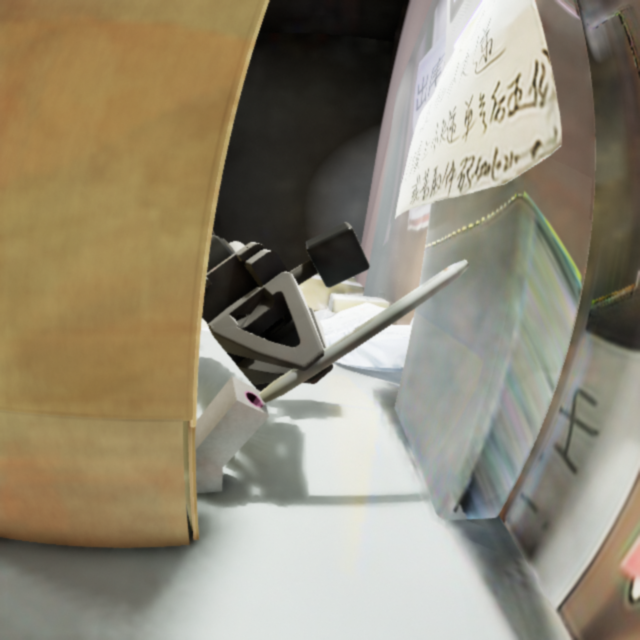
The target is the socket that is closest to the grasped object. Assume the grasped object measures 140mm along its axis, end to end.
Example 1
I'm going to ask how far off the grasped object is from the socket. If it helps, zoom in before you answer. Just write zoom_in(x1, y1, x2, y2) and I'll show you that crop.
zoom_in(220, 340, 320, 440)
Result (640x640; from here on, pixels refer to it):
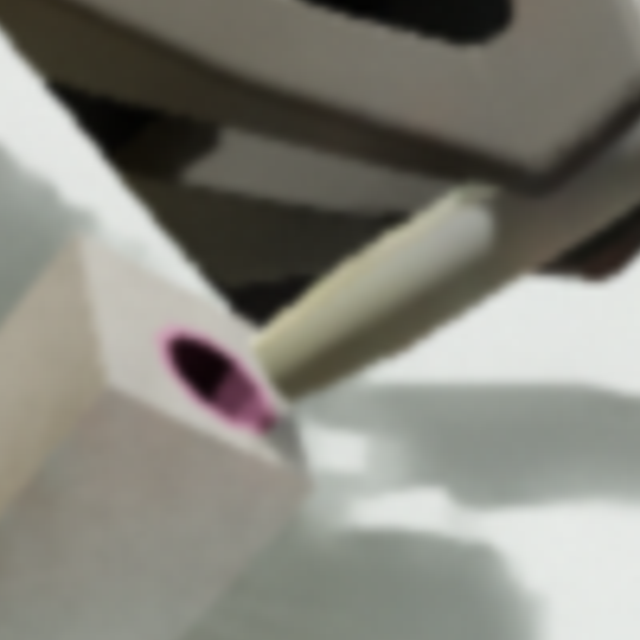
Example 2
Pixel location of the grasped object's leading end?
(271, 371)
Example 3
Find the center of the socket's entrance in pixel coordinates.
(216, 379)
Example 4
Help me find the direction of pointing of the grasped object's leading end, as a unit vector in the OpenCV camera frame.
[-0.84, 0.54, -0.08]
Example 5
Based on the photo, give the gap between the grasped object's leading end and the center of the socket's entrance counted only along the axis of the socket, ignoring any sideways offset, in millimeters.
4
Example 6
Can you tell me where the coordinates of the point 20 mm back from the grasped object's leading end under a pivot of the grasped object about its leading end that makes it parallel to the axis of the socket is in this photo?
(419, 199)
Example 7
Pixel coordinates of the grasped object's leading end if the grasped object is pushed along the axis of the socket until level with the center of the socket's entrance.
(243, 404)
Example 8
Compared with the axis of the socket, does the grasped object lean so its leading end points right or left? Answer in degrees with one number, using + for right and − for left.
-17
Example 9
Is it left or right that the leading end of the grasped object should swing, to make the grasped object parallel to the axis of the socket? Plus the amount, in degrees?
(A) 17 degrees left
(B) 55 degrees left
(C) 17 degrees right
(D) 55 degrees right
C
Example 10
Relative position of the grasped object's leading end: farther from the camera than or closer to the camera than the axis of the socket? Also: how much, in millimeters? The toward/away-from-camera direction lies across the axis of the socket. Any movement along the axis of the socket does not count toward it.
0 mm
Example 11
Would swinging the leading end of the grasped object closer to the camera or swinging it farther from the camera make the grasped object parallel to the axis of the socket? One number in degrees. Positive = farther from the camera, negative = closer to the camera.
11
